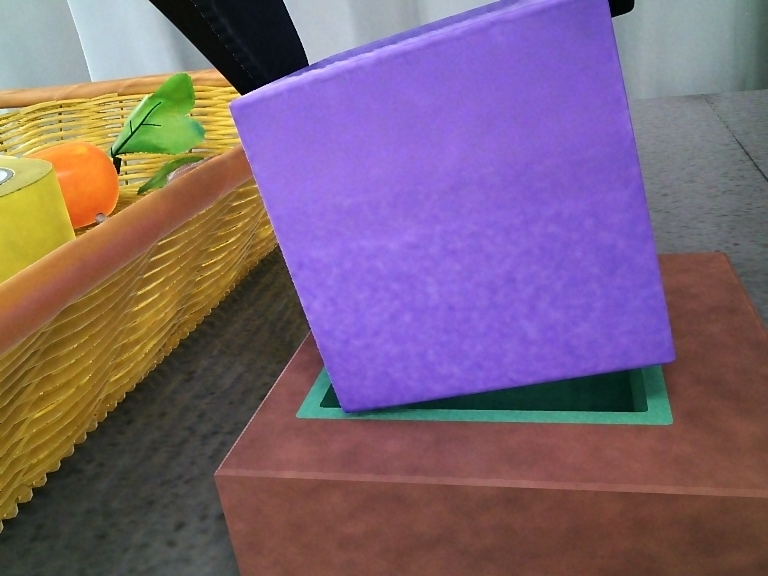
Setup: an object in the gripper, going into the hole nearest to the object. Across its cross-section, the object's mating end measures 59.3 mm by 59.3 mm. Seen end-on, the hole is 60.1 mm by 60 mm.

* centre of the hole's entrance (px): [489, 333]
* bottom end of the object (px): [508, 317]
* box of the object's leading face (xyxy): [342, 237, 678, 416]
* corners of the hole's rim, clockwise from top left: [386, 281], [624, 274], [649, 412], [318, 407]
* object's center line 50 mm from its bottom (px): [443, 81]
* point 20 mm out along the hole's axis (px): [482, 247]
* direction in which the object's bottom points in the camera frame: [0.30, 0.89, 0.34]
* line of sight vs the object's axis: 65 degrees
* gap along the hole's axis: 5.3 mm
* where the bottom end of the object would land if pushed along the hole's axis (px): [509, 339]
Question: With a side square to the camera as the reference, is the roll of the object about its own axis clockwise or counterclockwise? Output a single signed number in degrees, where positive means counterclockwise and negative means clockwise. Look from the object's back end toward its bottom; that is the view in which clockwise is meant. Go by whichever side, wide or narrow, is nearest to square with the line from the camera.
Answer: -10
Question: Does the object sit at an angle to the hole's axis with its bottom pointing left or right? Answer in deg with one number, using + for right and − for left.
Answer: 10
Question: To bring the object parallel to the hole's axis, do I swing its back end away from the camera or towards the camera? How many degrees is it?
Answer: towards, 1 degree
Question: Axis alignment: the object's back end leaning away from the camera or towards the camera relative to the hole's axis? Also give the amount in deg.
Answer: away, 1 degree
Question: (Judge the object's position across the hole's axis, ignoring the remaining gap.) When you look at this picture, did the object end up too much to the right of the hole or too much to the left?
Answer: right
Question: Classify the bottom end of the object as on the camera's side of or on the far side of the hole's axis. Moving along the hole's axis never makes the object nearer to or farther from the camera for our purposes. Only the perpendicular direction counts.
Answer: camera's side
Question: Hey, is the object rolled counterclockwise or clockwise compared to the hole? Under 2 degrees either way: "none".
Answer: none
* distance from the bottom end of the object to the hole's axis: 5.5 mm
